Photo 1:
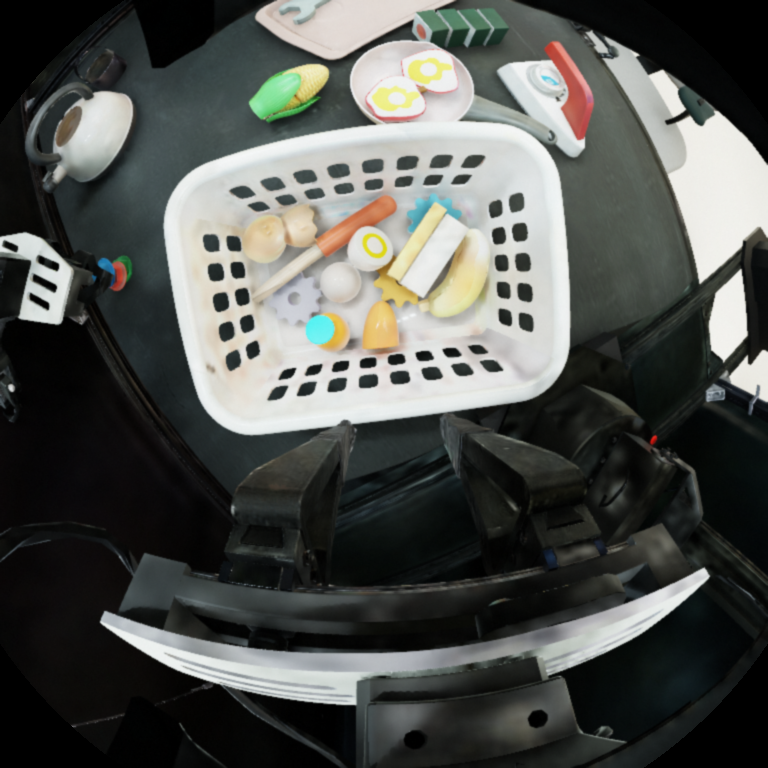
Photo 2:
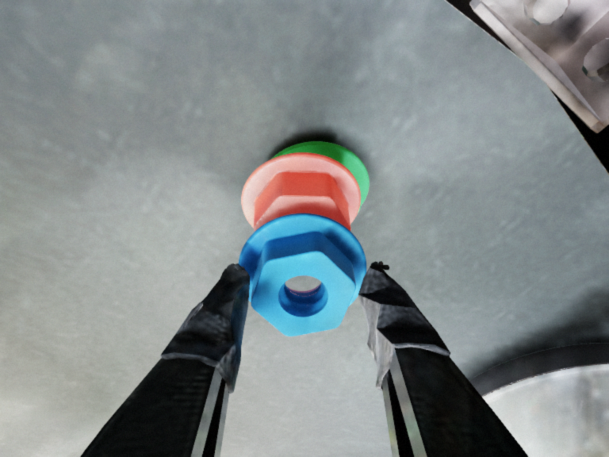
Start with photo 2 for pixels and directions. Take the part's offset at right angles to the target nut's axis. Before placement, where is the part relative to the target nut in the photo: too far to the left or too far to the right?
It's too far to the left.

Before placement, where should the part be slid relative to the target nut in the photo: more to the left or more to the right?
It should be slid more to the right.

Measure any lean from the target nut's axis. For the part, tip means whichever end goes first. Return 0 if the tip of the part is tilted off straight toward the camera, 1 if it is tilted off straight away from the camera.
1

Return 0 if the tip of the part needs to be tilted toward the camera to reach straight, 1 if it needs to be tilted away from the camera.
0

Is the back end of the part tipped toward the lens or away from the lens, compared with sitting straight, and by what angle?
Toward the lens, 17°

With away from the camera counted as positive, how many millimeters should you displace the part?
-6 mm
